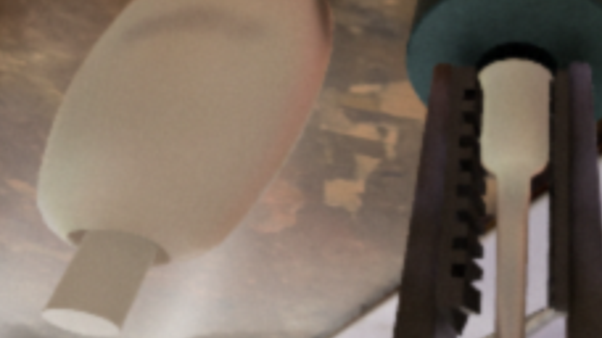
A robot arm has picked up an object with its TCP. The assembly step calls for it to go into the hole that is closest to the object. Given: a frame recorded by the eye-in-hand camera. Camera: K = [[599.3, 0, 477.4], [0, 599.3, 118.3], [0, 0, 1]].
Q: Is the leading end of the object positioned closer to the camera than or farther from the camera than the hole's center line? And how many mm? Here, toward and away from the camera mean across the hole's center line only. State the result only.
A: closer, 0.2 mm

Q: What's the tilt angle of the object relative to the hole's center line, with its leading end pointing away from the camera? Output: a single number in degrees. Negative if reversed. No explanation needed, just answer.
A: -14

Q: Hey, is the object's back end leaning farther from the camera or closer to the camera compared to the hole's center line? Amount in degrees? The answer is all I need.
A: farther, 14 deg

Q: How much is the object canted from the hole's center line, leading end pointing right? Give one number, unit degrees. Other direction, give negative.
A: -1
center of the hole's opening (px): (517, 74)
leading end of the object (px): (515, 79)
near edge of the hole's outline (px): (518, 41)
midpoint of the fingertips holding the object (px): (514, 94)
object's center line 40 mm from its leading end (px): (510, 290)
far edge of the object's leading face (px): (514, 98)
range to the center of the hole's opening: 11.8 cm
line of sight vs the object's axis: 58 deg
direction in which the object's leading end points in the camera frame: [0.05, -0.88, 0.47]
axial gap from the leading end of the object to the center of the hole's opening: 1.9 mm
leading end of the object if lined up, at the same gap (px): (516, 80)
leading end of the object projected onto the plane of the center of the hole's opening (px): (515, 73)
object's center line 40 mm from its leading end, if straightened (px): (508, 268)
